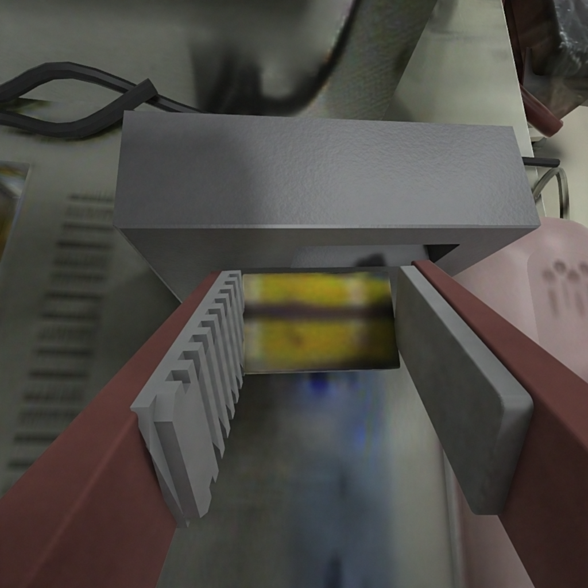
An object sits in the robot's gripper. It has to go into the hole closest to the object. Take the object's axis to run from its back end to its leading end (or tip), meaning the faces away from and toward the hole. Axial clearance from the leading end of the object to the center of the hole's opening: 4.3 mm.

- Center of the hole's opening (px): (371, 256)
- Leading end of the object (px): (313, 278)
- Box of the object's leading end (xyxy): [241, 270, 389, 286]
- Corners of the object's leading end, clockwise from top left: (241, 272), (389, 270), (373, 283), (242, 286)
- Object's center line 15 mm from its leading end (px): (318, 339)
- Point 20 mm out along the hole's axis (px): (381, 337)
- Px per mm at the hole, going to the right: 4.2
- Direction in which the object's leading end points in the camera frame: [-0.06, -0.96, 0.26]
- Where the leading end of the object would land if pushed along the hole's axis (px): (312, 262)
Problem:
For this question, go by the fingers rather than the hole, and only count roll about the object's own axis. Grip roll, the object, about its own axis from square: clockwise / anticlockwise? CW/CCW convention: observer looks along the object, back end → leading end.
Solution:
Clockwise
